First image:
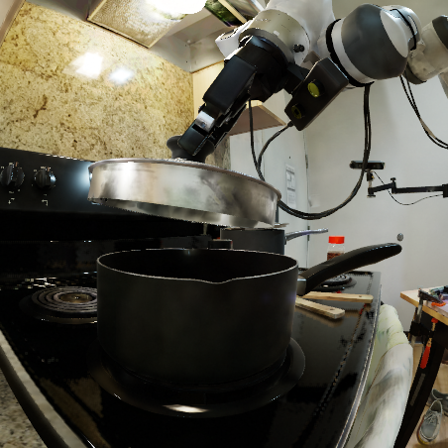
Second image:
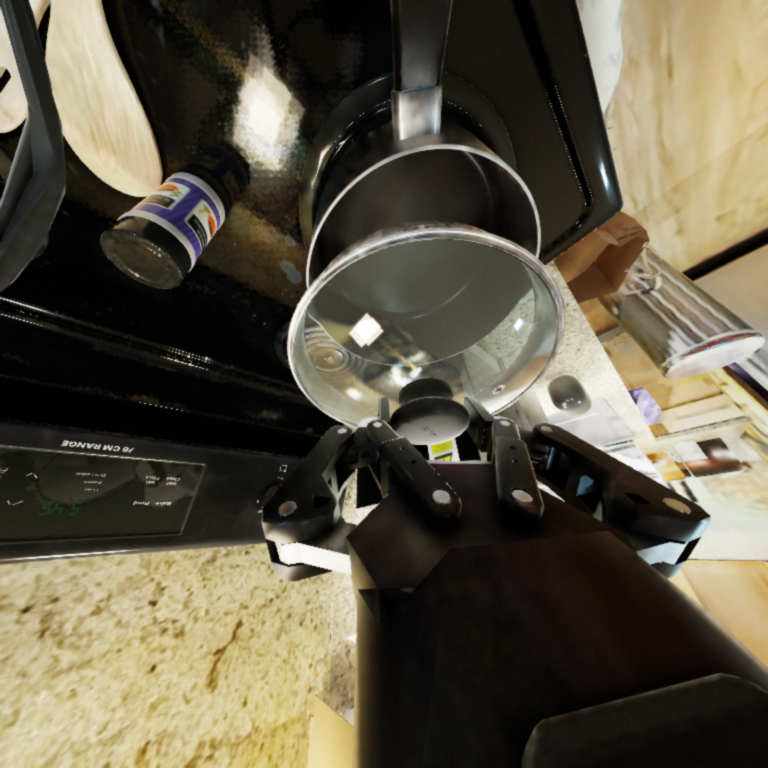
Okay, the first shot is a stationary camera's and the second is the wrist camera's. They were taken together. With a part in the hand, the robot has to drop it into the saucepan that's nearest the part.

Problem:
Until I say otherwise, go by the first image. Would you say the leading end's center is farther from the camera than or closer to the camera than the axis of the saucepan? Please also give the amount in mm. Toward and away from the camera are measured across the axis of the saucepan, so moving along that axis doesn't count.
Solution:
farther, 7 mm

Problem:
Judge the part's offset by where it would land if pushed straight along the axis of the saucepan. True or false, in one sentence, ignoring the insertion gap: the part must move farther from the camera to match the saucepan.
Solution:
False, it must not move farther from the camera.

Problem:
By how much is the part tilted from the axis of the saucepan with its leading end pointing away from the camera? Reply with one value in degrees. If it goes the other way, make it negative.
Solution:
-3

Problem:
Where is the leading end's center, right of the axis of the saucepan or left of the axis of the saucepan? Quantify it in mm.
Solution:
left, 20 mm

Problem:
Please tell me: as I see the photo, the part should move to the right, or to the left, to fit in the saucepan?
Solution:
To the right
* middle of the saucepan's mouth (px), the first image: [198, 259]
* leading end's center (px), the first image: [180, 215]
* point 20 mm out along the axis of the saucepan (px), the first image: [199, 240]
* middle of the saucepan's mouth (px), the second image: [418, 298]
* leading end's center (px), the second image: [415, 349]
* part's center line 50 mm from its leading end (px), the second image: [422, 392]
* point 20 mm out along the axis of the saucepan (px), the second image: [421, 312]
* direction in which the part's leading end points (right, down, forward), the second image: [-0.01, -0.76, 0.65]
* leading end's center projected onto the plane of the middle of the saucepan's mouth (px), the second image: [409, 315]
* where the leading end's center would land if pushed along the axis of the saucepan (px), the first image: [179, 258]

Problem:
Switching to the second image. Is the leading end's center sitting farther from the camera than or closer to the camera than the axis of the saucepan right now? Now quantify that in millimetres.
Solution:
farther, 17 mm

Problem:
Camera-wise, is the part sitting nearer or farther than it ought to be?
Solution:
farther
